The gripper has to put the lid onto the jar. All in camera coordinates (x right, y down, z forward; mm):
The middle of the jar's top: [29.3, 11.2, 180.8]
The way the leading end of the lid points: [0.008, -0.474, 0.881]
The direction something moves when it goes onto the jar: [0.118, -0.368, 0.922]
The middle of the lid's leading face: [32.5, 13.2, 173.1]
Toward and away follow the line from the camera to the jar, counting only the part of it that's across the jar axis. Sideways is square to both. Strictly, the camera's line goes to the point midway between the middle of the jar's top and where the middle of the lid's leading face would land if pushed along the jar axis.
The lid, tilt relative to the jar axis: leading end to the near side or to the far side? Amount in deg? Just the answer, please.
Near side, 7°

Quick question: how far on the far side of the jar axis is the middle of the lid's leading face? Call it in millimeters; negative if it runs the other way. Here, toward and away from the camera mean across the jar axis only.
-0.4

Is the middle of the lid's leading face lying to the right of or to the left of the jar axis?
Right

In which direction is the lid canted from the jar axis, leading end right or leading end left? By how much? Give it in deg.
Left, 5°
